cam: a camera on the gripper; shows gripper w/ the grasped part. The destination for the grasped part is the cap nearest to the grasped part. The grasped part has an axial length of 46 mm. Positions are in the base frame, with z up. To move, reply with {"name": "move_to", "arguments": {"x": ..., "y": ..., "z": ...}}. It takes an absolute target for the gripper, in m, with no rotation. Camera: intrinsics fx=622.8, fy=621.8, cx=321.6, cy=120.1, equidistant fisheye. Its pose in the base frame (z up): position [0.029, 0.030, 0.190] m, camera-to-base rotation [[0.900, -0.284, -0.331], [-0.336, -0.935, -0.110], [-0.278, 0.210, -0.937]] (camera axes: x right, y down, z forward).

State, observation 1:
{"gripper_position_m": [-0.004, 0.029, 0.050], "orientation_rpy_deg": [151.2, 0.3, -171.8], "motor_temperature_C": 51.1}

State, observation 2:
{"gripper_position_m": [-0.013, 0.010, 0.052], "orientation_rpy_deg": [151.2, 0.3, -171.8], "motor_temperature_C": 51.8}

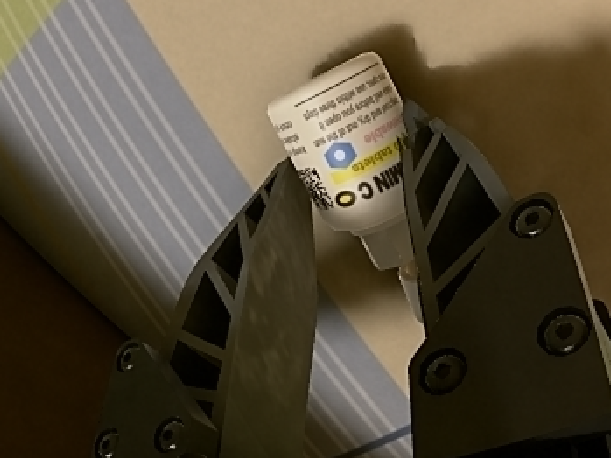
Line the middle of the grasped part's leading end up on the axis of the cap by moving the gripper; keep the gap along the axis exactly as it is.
{"name": "move_to", "arguments": {"x": -0.006, "y": 0.010, "z": 0.048}}
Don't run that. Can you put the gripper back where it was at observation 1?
{"name": "move_to", "arguments": {"x": -0.004, "y": 0.029, "z": 0.050}}
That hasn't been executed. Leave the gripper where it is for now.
{"name": "move_to", "arguments": {"x": -0.013, "y": 0.010, "z": 0.052}}
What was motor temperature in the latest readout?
51.8 C
